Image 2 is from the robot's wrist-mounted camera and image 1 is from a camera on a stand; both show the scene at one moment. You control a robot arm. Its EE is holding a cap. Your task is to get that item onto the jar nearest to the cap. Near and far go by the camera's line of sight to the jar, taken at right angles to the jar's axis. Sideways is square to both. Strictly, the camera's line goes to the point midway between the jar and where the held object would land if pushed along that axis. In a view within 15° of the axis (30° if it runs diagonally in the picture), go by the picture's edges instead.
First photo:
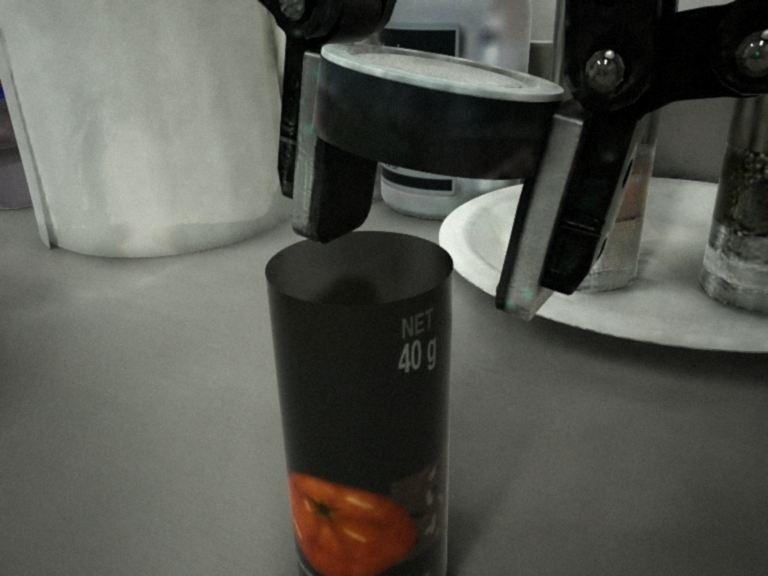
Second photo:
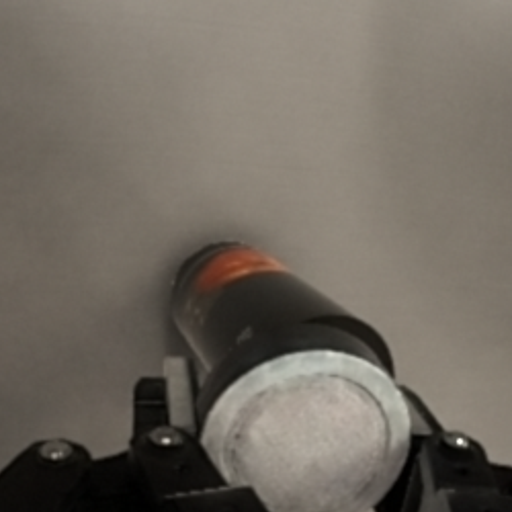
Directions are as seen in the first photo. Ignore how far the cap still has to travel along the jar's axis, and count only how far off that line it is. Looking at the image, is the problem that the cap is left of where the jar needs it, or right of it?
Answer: It's right of it.
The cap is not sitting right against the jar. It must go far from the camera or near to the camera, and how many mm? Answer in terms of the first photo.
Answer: Far from the camera, by 16.7 mm.
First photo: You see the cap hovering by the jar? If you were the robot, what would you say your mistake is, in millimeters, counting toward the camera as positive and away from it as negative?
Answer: +16.7 mm
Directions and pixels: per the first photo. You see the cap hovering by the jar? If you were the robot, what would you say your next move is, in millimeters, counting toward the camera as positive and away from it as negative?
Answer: -16.7 mm
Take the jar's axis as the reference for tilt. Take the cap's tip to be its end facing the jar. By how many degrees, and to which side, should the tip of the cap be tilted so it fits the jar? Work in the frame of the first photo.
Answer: 10° to the right
